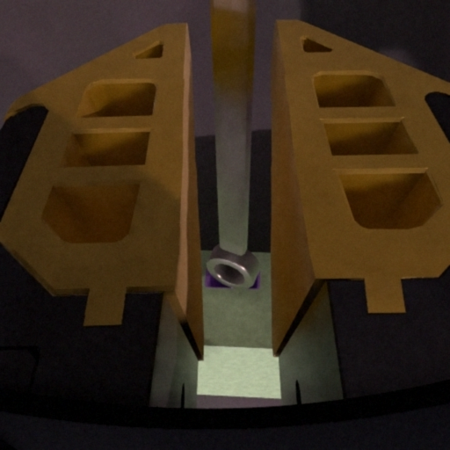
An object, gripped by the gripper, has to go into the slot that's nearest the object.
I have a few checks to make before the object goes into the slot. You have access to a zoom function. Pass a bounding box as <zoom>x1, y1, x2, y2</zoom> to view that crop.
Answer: <zoom>140, 120, 360, 340</zoom>
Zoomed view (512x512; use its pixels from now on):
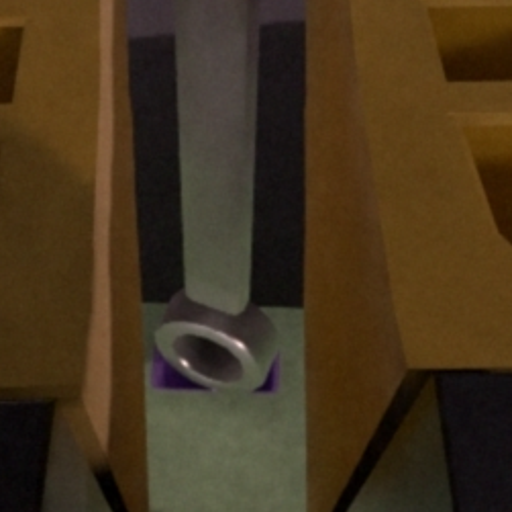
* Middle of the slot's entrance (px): (215, 366)
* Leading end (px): (217, 370)
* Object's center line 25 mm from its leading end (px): (217, 268)
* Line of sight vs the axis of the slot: 32°
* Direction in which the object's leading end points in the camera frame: [0.01, 0.60, 0.80]
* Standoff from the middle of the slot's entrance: 2 mm
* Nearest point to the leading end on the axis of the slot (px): (215, 360)
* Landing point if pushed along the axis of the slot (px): (217, 377)
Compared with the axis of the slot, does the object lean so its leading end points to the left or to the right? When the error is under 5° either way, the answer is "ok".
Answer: ok
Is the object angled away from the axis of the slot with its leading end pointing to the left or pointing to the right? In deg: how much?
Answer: 1° left
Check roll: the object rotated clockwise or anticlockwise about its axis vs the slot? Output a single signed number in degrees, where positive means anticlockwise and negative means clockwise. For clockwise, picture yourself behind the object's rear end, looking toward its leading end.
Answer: -20
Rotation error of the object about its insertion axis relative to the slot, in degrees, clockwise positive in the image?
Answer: +20
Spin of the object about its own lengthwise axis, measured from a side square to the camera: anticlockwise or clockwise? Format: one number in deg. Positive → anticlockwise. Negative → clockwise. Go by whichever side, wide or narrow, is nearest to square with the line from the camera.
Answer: -23
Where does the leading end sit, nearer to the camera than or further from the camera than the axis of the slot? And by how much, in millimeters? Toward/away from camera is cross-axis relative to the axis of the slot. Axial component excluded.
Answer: 2 mm nearer
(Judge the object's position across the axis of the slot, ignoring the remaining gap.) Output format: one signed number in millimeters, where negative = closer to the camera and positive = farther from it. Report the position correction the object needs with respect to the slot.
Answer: 2
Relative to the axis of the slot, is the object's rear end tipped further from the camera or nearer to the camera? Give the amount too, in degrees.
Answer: 1° nearer
